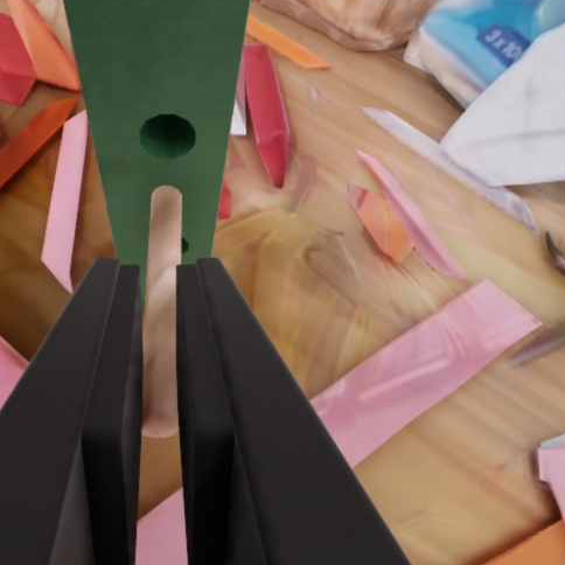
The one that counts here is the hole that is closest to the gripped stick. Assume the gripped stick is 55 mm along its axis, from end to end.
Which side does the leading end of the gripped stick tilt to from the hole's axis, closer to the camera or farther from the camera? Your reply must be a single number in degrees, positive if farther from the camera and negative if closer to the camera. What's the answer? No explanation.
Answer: 8.3
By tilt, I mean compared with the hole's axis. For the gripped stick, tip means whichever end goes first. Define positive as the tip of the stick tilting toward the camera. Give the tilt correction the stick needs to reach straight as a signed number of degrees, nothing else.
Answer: 8.3
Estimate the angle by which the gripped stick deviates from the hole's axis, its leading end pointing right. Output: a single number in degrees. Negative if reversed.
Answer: 1.3
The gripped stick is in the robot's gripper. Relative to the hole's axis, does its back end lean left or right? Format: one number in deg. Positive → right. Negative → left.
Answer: -1.3
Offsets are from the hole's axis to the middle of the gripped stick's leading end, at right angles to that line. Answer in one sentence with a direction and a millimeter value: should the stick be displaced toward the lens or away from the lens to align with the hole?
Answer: It should be displaced 5.5 mm toward the lens.
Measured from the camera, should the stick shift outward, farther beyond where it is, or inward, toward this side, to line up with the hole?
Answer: Inward
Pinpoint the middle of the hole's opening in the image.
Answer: (167, 137)
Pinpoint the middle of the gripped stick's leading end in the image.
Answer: (166, 195)
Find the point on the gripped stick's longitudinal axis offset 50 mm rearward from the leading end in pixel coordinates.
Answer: (159, 403)
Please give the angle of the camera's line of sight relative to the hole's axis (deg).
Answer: 43.6 degrees
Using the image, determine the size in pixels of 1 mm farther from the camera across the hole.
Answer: 3.5
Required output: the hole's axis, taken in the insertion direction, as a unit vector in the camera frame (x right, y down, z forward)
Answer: [-0.01, -0.92, 0.40]
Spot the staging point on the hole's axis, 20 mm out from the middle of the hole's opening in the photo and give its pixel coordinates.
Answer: (167, 209)
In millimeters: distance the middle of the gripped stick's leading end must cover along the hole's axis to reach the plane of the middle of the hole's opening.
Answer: 11.7 mm
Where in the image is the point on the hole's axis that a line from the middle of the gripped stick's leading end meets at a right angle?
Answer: (167, 178)
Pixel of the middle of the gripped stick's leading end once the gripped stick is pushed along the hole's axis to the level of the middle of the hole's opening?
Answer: (167, 155)
